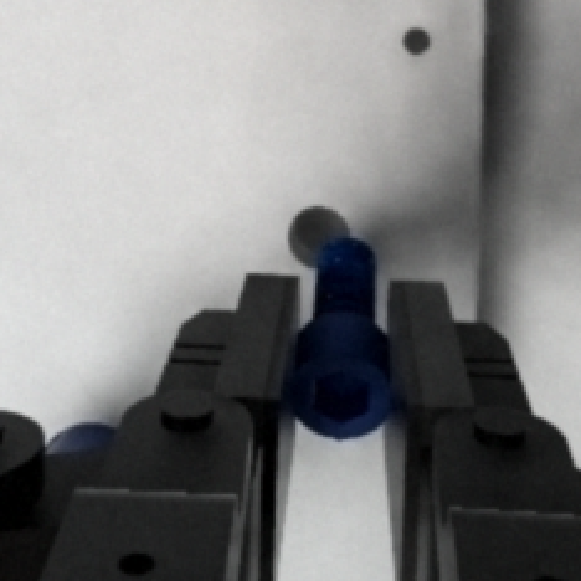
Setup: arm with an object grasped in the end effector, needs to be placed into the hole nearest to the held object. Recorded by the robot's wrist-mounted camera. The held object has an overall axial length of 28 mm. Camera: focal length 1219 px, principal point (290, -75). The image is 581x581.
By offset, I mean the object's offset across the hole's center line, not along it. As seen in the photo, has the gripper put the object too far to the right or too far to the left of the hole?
It has put it too far to the right.
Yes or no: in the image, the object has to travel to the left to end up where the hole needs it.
Yes
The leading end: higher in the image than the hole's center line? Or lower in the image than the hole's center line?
Lower
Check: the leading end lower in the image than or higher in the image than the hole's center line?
Lower
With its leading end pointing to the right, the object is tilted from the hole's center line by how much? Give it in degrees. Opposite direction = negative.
-2
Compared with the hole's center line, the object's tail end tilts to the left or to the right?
Right
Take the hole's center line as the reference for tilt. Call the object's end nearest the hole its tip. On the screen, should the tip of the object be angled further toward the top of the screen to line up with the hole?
No
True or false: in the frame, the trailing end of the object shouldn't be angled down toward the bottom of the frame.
True
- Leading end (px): (346, 260)
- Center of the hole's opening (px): (319, 237)
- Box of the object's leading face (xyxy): [317, 234, 376, 285]
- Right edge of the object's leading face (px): (376, 260)
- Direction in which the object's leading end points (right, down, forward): [0.07, -0.32, 0.94]
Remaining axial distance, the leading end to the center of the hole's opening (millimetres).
Unclear from nearly end-on: about 0 to 12 mm. A side view would settle it.
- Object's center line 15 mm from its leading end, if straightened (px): (339, 287)
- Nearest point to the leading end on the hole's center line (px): (316, 245)
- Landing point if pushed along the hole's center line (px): (349, 251)
